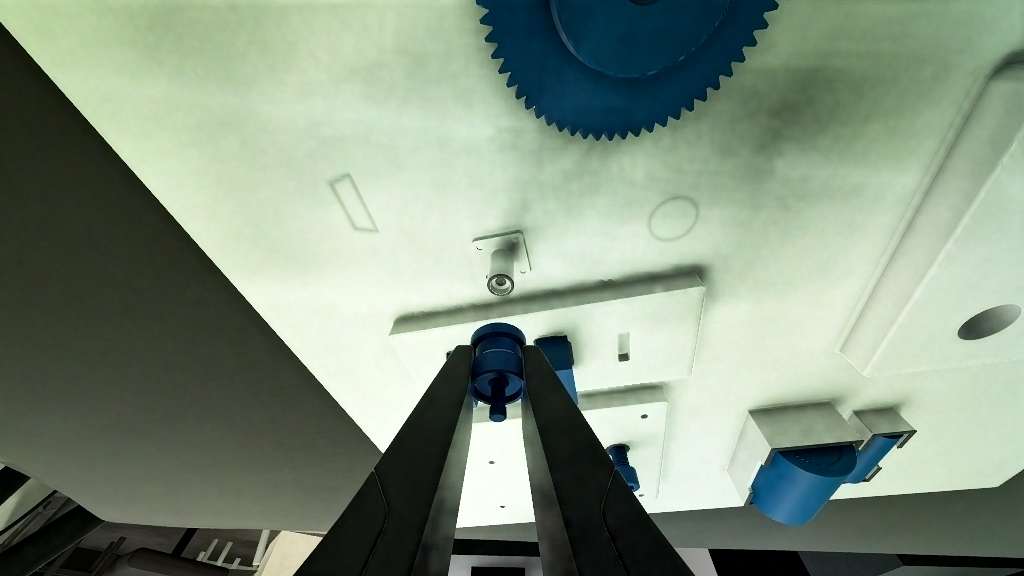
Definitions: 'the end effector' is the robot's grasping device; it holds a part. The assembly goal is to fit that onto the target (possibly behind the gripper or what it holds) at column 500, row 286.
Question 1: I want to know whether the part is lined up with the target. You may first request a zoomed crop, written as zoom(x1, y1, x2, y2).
zoom(370, 270, 600, 500)
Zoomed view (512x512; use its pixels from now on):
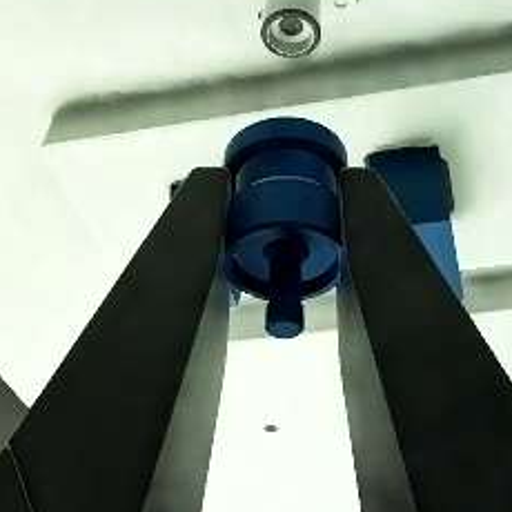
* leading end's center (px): (285, 158)
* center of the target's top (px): (290, 35)
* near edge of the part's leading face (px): (288, 112)
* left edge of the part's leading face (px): (223, 156)
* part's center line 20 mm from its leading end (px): (283, 307)
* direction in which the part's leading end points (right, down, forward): [-0.02, -0.61, 0.79]
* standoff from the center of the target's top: 0.0200 m
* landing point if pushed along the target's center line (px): (291, 55)
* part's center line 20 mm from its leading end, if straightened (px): (278, 307)
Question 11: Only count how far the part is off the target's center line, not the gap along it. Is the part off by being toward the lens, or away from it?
Away from the lens, 3.4 mm.
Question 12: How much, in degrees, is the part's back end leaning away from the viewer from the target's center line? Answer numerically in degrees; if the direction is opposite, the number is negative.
0
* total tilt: 1°
